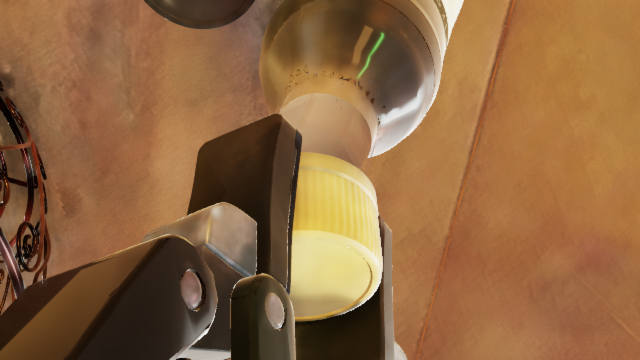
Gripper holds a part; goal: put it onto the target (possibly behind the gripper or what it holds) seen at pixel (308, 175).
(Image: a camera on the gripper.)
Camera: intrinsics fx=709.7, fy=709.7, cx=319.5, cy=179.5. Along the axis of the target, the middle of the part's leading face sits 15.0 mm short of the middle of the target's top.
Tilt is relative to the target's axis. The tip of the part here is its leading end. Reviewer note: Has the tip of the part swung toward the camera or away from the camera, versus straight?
The tip has swung 9° toward the camera.
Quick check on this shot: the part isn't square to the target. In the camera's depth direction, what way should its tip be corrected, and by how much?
Away from the camera, 9°
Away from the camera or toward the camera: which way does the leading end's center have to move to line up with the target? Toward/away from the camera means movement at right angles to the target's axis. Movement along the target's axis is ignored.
away
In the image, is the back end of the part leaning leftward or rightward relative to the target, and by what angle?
Rightward, 16°
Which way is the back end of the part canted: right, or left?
It's canted right.
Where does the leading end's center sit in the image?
[299, 205]
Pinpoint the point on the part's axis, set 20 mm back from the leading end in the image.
[300, 281]
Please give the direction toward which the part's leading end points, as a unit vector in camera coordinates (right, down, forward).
[-0.03, -0.73, 0.68]
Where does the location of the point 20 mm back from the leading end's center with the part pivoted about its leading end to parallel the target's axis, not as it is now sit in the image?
[277, 265]
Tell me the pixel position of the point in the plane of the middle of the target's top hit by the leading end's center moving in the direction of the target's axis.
[312, 168]
